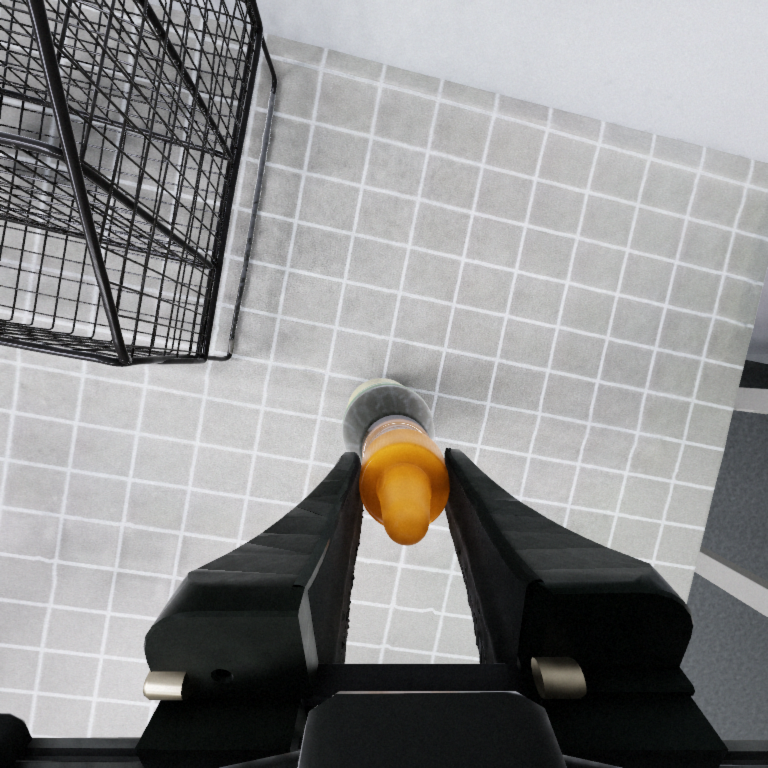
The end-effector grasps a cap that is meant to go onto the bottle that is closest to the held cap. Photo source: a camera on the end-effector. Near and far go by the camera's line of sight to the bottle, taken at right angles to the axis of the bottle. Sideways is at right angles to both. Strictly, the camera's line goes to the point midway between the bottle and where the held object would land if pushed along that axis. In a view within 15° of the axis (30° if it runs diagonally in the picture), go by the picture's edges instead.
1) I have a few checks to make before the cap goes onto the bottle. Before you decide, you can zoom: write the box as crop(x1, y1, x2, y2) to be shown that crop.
crop(300, 370, 480, 550)
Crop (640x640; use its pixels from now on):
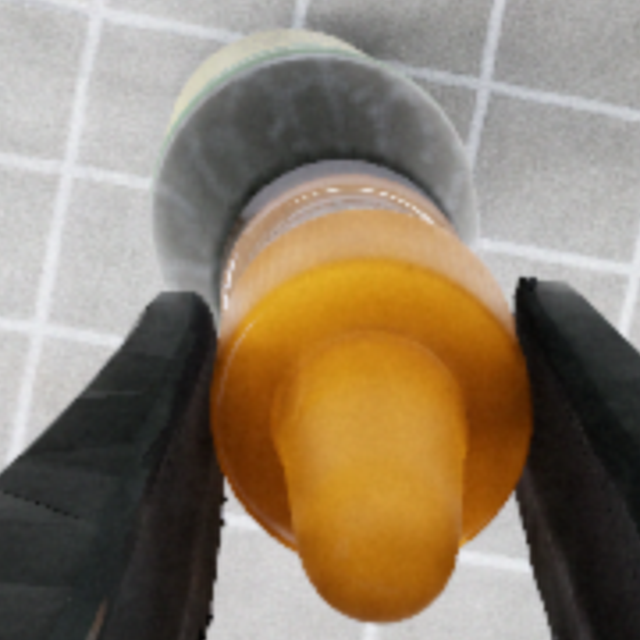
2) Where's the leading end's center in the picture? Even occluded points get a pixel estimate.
(367, 352)
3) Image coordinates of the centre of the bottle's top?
(352, 307)
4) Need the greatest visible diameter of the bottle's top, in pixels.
213
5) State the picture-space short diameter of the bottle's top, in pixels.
203
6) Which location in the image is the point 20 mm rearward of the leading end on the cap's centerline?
(371, 428)
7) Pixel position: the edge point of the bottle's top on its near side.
(312, 209)
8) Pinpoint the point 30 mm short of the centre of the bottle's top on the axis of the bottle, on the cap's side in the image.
(389, 399)
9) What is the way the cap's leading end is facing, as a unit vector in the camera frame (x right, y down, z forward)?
[0.04, -0.07, 1.00]
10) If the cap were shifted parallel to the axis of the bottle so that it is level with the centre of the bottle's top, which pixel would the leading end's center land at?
(348, 305)
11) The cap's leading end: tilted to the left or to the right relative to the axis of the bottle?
Right
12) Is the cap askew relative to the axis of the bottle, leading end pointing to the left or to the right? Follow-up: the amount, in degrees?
6.0° right
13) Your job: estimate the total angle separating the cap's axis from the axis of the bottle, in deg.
6.4
